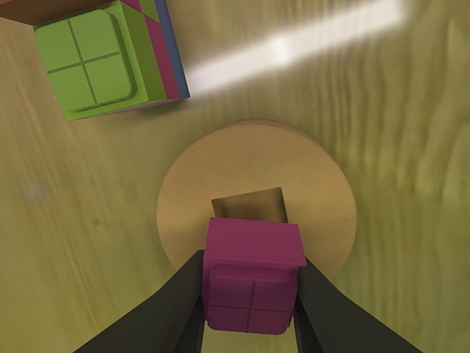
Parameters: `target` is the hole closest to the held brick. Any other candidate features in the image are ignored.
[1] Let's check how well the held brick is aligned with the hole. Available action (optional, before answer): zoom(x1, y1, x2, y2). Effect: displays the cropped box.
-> zoom(130, 143, 340, 353)
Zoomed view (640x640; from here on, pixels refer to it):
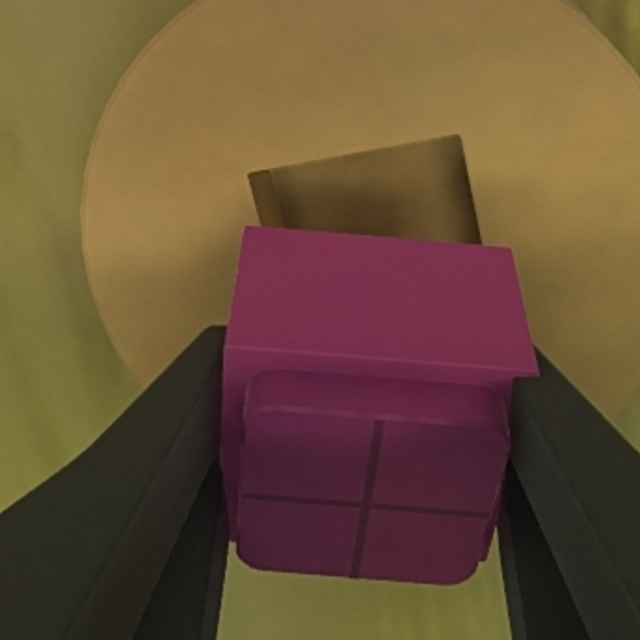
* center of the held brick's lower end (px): [364, 335]
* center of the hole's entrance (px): [374, 252]
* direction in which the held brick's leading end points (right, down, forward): [0.03, -0.51, 0.86]
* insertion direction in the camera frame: [0.11, -0.27, 0.96]
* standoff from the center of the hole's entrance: 25.1 mm
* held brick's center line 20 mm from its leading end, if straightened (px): [352, 432]
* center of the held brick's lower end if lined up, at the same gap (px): [364, 337]
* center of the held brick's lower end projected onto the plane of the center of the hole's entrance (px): [374, 250]

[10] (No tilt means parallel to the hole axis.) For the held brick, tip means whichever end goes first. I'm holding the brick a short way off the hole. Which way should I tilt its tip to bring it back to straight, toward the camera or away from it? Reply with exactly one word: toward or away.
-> away

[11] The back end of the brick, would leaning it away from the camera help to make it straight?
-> No

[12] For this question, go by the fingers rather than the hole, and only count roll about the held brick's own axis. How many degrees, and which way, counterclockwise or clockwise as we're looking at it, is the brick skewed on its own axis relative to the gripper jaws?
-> 6.5 degrees clockwise

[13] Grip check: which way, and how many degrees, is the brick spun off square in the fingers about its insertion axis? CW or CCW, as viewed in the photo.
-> CW 6.5°

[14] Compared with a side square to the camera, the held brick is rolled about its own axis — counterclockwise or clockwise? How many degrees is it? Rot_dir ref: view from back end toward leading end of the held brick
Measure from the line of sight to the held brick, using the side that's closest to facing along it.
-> clockwise, 6.3°

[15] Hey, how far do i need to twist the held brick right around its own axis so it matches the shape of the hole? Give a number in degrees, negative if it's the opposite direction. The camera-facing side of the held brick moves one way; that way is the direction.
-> -18.7

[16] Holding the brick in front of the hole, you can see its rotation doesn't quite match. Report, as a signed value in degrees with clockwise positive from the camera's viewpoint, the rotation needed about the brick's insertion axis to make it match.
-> -18.7 degrees
